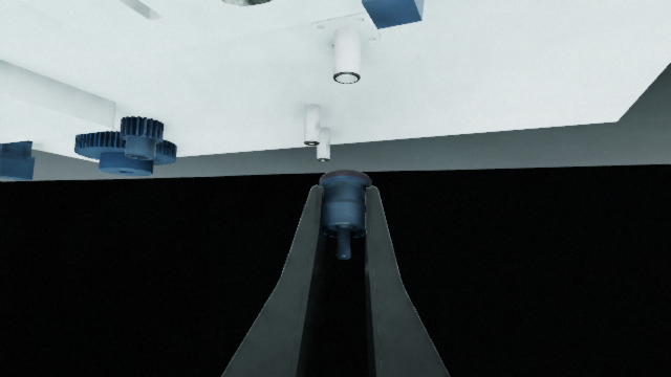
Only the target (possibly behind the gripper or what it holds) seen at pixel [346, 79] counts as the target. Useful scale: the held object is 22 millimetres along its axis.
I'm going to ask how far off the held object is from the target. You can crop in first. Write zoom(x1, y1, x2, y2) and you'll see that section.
zoom(160, 30, 450, 320)
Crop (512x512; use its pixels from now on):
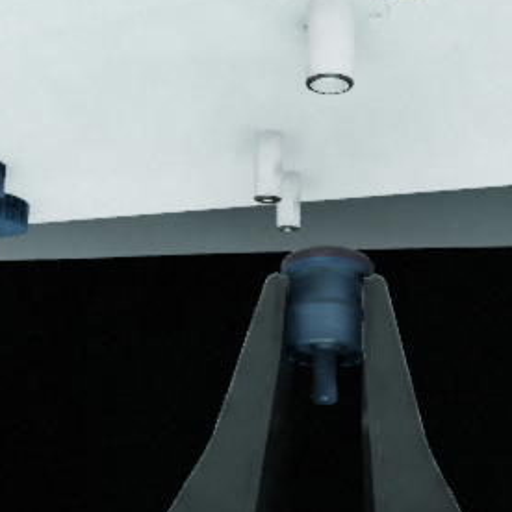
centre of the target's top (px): [329, 86]
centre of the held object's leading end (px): [327, 264]
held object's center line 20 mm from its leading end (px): [324, 390]
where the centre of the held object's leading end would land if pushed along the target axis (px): [330, 62]
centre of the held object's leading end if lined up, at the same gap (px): [326, 272]

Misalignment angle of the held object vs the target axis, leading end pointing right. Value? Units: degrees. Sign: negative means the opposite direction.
0.5

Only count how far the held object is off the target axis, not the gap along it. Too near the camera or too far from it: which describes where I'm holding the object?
Too near the camera.

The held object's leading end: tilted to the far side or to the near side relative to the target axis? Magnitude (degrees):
far side, 15.6°

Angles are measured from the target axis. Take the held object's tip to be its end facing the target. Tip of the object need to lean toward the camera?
Yes
